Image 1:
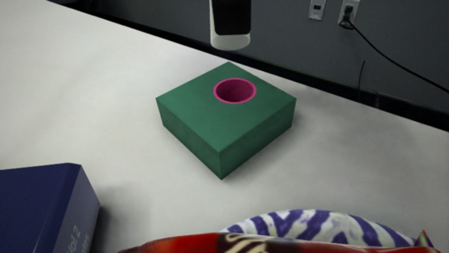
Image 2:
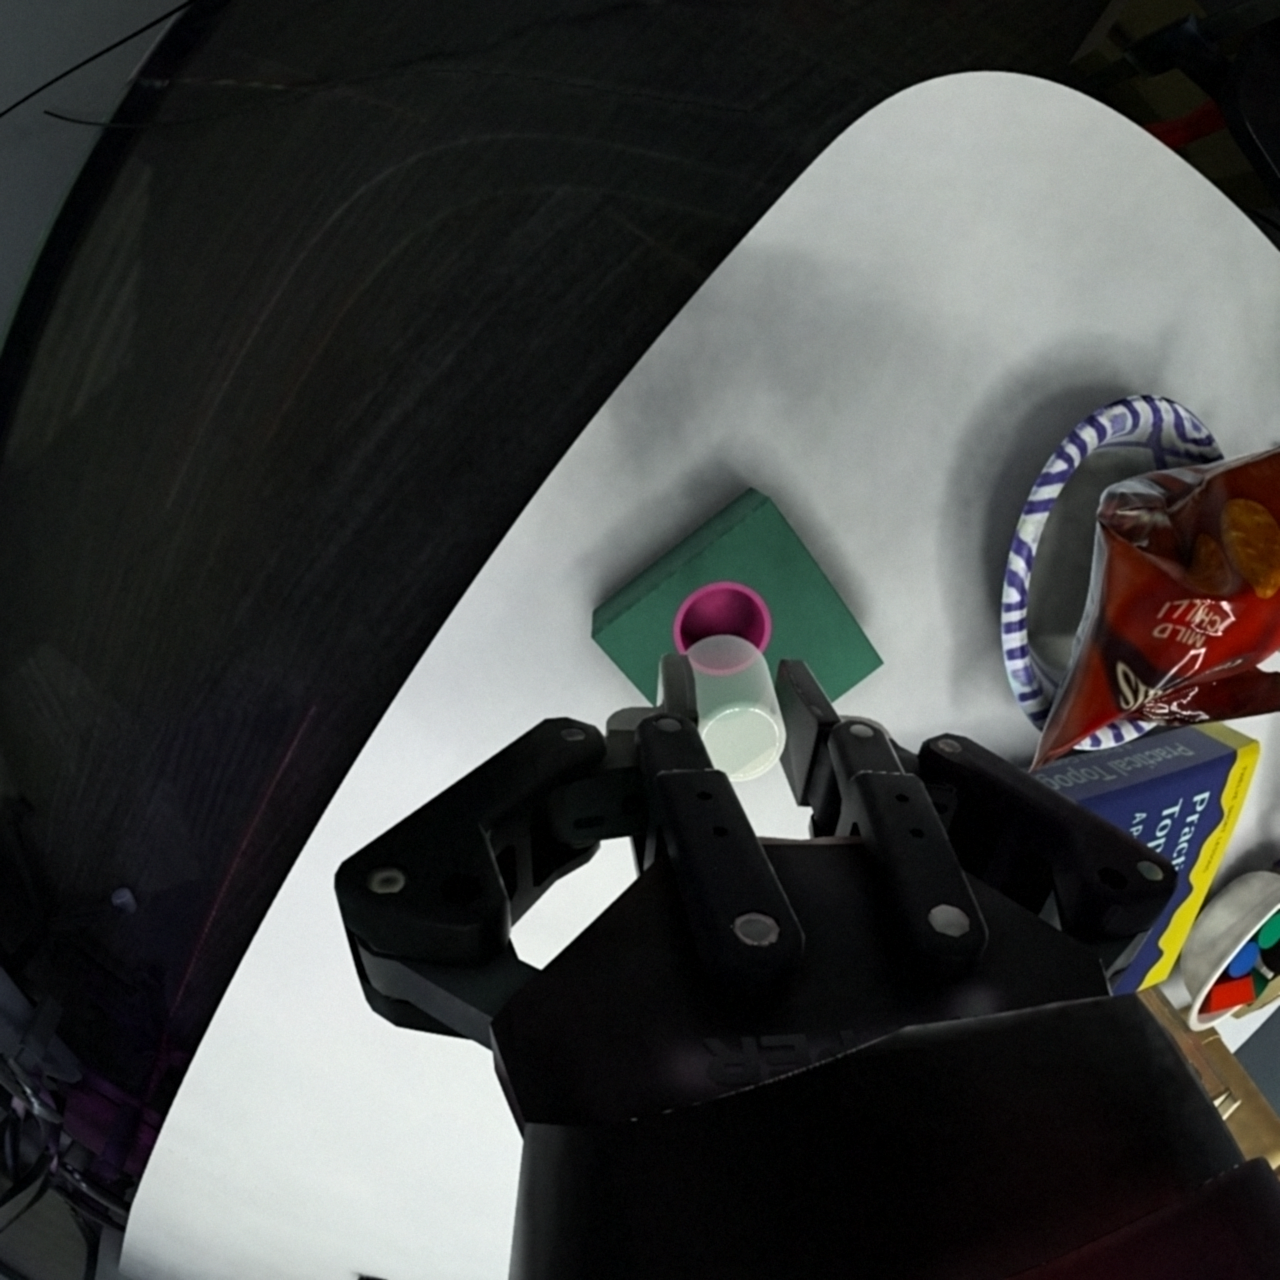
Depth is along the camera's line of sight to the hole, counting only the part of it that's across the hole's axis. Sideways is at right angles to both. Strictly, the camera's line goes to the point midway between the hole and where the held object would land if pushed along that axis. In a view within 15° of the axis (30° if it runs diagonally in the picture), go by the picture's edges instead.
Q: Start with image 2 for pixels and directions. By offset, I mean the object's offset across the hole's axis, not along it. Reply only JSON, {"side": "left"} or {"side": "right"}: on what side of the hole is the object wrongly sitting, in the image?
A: {"side": "left"}
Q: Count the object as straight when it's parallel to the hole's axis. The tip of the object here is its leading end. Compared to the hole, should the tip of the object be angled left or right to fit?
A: Left.
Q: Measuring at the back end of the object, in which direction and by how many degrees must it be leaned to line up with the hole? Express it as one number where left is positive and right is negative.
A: -3°
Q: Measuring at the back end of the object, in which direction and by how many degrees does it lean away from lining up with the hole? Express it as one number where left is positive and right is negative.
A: +3°
